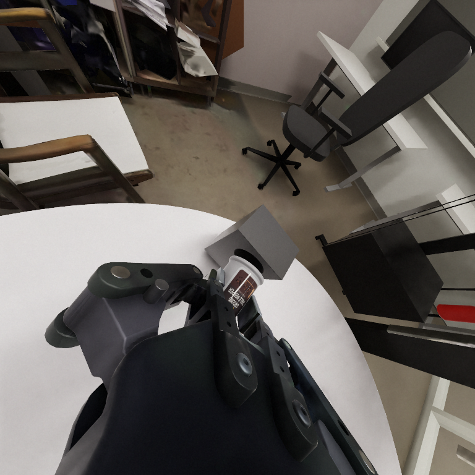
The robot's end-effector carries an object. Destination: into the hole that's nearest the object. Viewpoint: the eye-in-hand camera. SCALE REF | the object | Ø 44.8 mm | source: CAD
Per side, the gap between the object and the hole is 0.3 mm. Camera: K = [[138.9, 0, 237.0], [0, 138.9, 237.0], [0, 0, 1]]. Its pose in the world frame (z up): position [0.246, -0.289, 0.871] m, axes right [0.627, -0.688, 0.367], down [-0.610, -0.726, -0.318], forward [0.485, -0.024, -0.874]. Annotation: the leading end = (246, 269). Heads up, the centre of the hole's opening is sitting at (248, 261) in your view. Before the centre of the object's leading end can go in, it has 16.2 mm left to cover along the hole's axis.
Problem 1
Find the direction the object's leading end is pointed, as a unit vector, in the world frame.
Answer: [1.00, 0.05, 0.05]
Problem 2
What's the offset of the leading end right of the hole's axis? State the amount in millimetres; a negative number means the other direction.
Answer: 4.2
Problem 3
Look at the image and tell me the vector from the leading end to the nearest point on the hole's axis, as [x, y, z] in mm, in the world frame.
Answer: [0.0, -0.5, -18.8]
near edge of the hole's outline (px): (253, 255)
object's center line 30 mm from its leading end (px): (229, 291)
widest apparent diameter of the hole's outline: 36 px
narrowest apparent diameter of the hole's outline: 15 px
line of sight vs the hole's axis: 66°
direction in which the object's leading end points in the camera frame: [0.61, -0.66, 0.44]
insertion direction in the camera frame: [0.60, -0.63, 0.48]
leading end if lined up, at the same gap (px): (240, 271)
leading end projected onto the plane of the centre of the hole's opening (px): (254, 258)
